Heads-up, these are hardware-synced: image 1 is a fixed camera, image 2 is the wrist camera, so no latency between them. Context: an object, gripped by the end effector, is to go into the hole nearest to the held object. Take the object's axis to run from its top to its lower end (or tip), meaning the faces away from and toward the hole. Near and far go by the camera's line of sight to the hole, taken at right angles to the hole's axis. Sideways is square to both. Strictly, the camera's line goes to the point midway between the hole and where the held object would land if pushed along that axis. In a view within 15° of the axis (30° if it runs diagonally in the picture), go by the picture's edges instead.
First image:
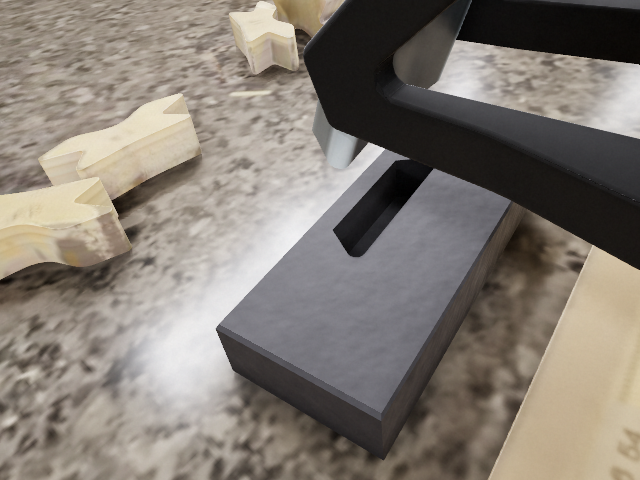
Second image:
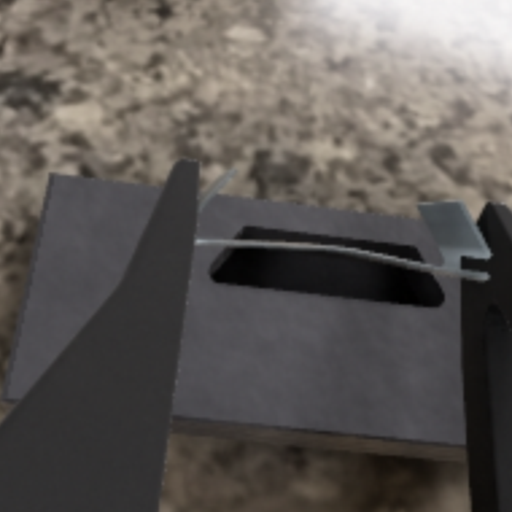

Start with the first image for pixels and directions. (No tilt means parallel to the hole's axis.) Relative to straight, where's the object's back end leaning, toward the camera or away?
It's leaning toward the camera.

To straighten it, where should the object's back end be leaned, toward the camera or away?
It should be leaned away from the camera.

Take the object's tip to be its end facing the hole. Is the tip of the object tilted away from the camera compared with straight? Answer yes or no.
yes

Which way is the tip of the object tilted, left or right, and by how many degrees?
Left, 17 degrees

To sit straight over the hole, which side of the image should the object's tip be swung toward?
Right

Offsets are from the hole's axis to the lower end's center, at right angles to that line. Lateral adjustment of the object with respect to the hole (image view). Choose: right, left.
Right

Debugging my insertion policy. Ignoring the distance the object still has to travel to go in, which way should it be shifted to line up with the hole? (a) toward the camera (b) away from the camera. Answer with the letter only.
b

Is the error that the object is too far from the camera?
No

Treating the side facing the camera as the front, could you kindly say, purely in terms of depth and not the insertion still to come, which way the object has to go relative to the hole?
Toward the back
